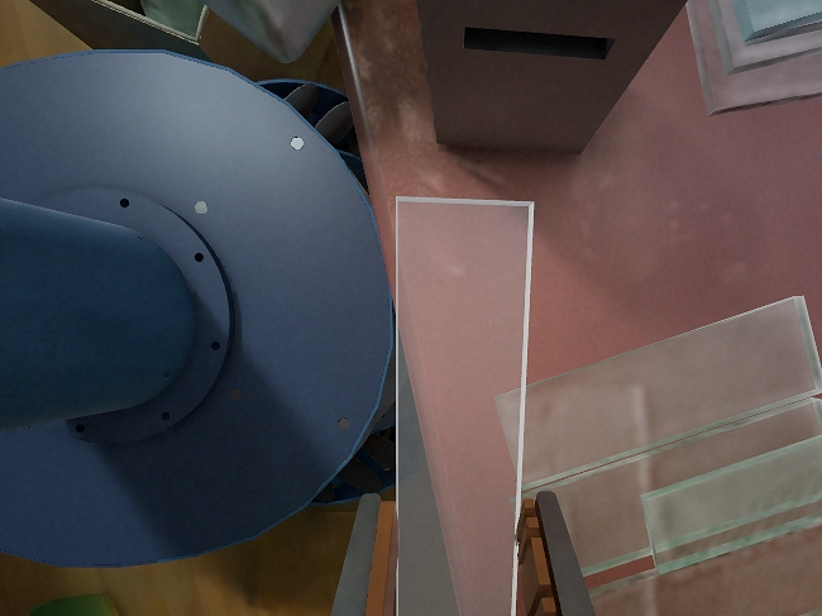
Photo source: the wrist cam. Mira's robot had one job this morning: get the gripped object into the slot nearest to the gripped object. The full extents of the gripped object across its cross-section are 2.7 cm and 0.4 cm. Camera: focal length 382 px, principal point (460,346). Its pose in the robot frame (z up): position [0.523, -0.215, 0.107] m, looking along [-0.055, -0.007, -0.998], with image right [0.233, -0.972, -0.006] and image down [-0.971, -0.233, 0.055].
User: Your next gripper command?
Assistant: Swing the gripped object's rear end 3° to the left and 5° nearer to the camera, pivoting on its leading end. Turn it 5° anticlockwise, as seen from its rear end. Move the gripped object 11.5 mm to the right. Then slide it straight in.

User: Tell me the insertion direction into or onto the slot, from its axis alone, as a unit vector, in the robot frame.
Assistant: [0.99, 0.15, 0.00]

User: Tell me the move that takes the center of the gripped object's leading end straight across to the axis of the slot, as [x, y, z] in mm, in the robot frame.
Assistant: [1.8, -11.3, 0.4]

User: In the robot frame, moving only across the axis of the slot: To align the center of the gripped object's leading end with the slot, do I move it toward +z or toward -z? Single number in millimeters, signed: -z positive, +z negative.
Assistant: -0.4

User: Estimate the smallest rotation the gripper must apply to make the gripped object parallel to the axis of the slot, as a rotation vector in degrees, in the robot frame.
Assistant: [-1, 5, -3]

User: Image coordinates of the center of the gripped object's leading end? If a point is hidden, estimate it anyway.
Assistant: (465,201)

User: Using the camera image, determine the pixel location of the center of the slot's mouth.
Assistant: (536,43)

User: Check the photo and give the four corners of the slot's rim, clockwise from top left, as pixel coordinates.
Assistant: (463,26), (615,38), (604,59), (463,48)

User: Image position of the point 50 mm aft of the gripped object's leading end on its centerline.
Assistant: (459,441)

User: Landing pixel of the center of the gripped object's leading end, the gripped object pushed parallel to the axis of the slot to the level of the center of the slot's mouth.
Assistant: (477,40)
